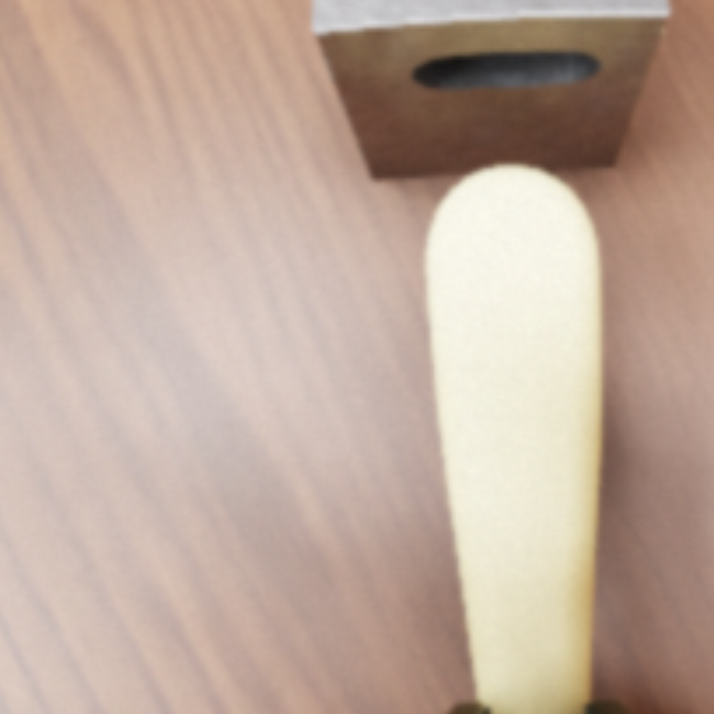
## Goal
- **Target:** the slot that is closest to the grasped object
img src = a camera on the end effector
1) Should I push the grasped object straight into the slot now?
Not yet. Tilt the grasped object's back end 4° further from the camera, pivoting on its leading end. Move the grasped object 1 mm to the right and 13 mm nearer to the camera. Then slide it straight in.
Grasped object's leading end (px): [507, 169]
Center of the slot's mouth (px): [506, 70]
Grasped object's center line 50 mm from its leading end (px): [528, 549]
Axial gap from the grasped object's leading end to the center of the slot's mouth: 8 mm
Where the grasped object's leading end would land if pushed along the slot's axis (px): [503, 115]
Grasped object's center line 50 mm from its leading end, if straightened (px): [533, 547]
